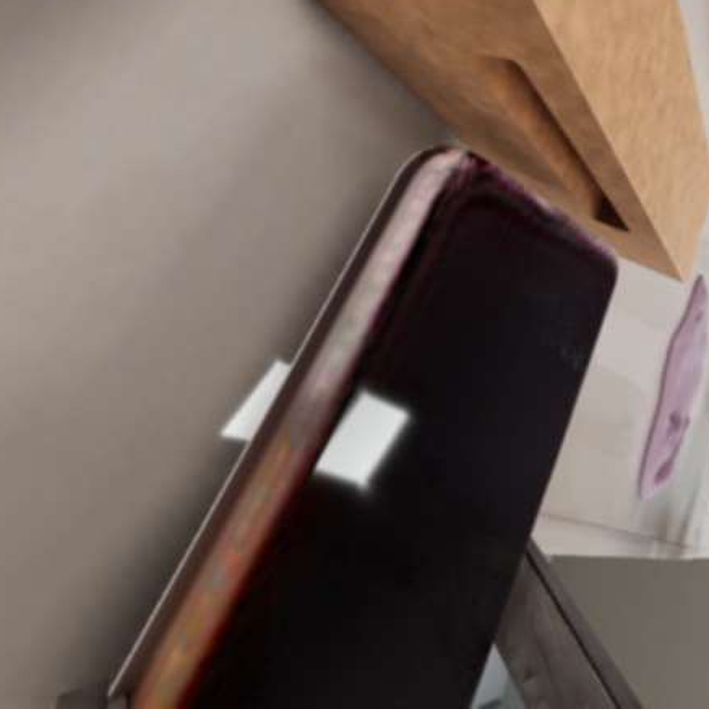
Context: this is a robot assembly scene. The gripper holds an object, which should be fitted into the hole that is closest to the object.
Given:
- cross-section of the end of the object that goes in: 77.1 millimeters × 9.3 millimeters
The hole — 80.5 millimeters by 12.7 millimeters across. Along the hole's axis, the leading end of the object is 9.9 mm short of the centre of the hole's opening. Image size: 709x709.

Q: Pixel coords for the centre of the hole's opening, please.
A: (567, 165)

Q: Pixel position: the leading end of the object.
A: (550, 205)

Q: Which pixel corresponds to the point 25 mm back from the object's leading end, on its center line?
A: (501, 321)

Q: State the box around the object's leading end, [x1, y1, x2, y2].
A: [437, 135, 622, 250]

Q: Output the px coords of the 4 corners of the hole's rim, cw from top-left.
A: (459, 51), (516, 59), (632, 234), (593, 219)

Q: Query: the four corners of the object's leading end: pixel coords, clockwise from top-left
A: (437, 135), (469, 145), (622, 250), (595, 239)

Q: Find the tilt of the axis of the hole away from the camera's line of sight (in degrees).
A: 73

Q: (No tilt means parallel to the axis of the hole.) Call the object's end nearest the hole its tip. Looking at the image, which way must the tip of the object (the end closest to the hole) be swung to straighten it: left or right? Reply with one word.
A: right

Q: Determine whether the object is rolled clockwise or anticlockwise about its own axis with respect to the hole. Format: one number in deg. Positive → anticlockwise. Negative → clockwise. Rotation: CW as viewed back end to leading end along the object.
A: 5

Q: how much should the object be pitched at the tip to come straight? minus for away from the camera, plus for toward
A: -5°

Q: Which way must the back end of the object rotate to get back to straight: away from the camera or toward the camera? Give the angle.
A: Toward the camera, 5°
